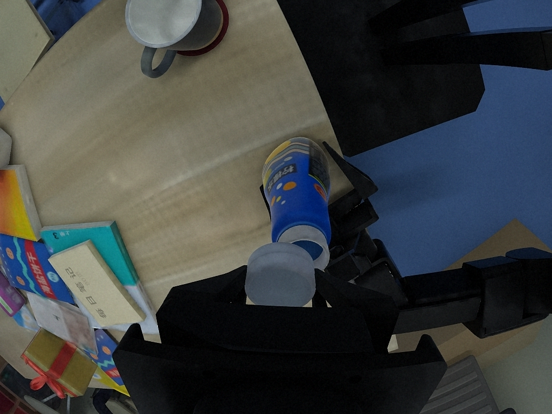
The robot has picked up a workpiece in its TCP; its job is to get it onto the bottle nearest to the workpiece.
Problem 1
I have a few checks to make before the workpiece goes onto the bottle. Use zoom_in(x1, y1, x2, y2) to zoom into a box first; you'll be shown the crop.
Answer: zoom_in(160, 130, 340, 310)
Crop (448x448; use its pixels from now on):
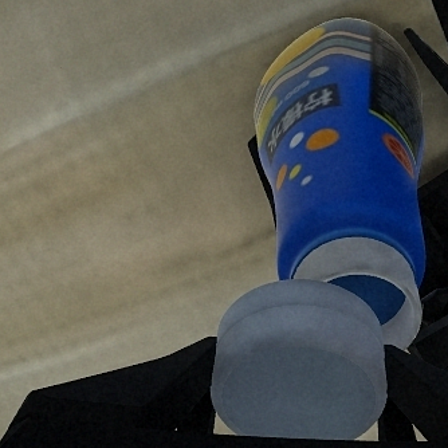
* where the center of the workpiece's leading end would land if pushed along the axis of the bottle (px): [300, 315]
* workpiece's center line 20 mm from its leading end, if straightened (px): [298, 396]
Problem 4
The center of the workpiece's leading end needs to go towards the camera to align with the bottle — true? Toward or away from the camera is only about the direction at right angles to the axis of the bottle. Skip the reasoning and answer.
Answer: no
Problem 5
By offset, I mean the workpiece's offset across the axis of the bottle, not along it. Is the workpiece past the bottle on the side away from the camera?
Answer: No
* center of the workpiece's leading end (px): [299, 342]
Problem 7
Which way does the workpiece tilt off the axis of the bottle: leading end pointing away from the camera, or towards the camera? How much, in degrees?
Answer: towards, 5°
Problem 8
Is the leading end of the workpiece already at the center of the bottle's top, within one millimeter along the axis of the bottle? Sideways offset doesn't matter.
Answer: no
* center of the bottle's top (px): [356, 322]
